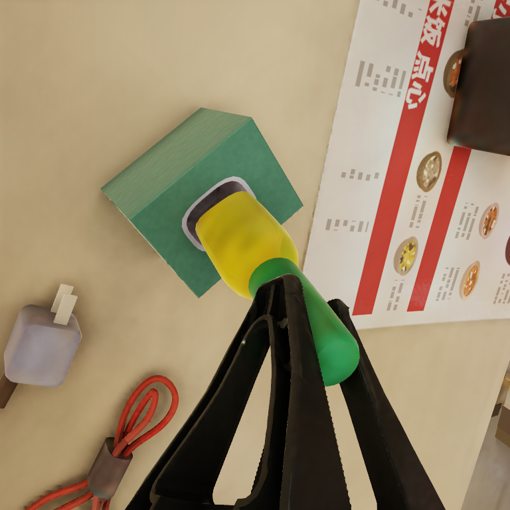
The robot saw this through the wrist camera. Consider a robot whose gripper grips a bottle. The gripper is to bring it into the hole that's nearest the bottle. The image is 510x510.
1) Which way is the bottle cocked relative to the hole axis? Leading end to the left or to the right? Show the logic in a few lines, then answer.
Leading end at [227, 219]
50 mm back along its center line: [269, 274]
If it were straight, that would be at [288, 258]
The difference has a component of 18.8 px to the left
At about 2.58 px/mm, that's 18.8 / 2.58 = 7.3 mm
Its back end leans asin(7.3 / 50) = 8° that way, so its leading end points to the right
Answer: Right

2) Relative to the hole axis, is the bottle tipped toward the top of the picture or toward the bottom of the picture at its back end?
Down

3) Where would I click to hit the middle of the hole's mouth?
[220, 214]

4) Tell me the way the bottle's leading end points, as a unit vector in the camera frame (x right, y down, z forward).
[-0.33, -0.44, 0.84]

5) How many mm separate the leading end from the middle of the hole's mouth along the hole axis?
8.3 mm
